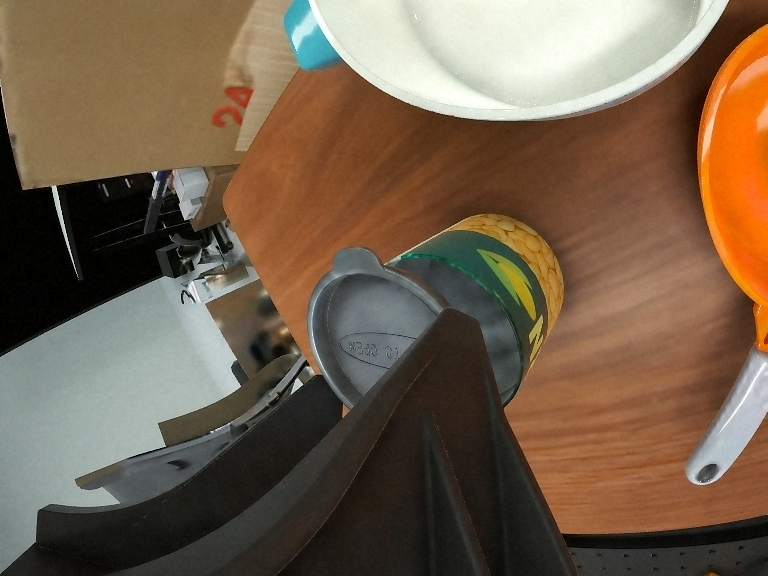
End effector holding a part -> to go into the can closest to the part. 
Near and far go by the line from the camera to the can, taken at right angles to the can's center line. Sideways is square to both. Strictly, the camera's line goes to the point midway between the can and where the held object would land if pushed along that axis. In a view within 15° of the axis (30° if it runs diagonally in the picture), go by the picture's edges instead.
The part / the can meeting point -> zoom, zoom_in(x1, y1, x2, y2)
zoom_in(270, 190, 570, 490)
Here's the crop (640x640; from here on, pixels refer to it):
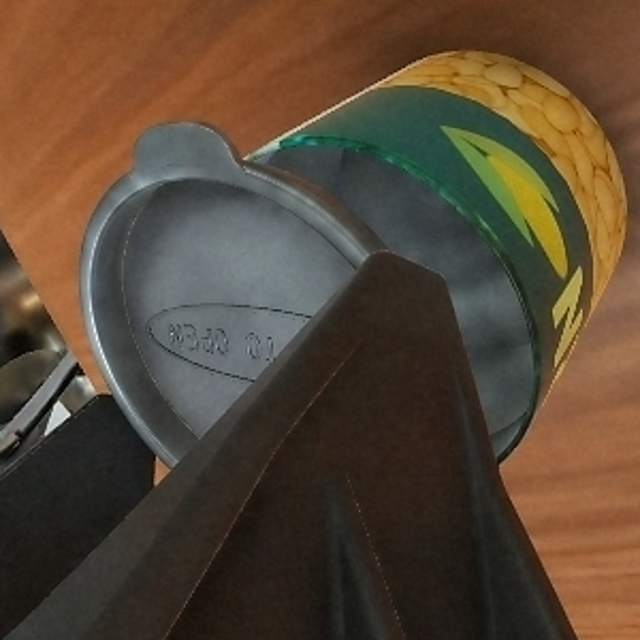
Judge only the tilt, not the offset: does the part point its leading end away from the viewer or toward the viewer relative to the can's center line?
Away
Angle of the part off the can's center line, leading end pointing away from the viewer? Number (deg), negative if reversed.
4
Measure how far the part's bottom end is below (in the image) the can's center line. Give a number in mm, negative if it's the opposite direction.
-7
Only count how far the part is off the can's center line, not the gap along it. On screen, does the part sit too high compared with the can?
Yes
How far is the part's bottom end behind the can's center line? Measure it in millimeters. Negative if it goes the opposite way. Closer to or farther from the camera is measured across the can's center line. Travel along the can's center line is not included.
5
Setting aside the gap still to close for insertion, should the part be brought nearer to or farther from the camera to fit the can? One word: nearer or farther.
nearer
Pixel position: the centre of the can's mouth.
(350, 330)
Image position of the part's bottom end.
(266, 343)
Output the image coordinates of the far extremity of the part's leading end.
(183, 418)
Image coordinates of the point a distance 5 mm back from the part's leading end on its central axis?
(248, 358)
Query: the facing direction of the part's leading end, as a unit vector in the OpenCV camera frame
[0.58, -0.35, 0.74]
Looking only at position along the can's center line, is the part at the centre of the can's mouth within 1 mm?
No
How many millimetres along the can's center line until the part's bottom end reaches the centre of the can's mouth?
10 mm
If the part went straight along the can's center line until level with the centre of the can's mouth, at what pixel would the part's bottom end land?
(304, 312)
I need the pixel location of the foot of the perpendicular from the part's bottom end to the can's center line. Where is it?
(314, 364)
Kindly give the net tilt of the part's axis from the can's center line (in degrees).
4 degrees
